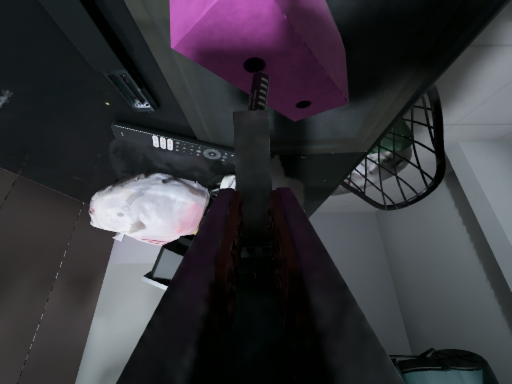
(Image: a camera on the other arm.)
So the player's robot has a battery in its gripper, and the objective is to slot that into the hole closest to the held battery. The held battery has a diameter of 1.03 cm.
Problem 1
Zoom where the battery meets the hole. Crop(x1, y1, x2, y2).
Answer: crop(180, 0, 320, 140)
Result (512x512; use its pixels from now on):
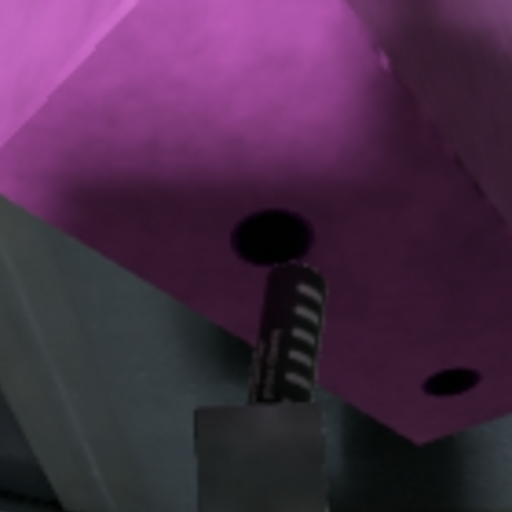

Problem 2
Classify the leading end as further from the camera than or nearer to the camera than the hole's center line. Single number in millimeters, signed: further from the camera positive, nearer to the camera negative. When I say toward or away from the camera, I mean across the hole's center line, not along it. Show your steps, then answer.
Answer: Leading end at (296, 282), hole at (272, 240)
Gap along the axis ≈ 14.2 mm
Pushed straight in, it lands at (292, 197)
Its miss has a component of 41.2 px nearer to the camera
Scale that way ≈ 4.35 px/mm
Offset = 41.2 / 4.35 = 9.5 mm
Final answer: -9.5

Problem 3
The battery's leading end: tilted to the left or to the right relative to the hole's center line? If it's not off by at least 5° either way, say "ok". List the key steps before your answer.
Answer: Leading end at (296, 282)
10 mm back along its center line: (288, 342)
If it were straight, that would be at (299, 343)
The difference has a component of 11.1 px to the left
At about 6.3 px/mm, that's 11.1 / 6.3 = 1.8 mm
Its tail end leans asin(1.8 / 10) = 10° that way, so its leading end points to the right
Final answer: Right

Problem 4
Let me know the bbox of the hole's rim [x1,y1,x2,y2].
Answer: [235, 212, 309, 264]

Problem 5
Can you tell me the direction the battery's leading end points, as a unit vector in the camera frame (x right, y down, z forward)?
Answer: [0.13, -0.99, 0.06]

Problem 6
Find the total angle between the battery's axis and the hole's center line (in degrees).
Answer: 10°
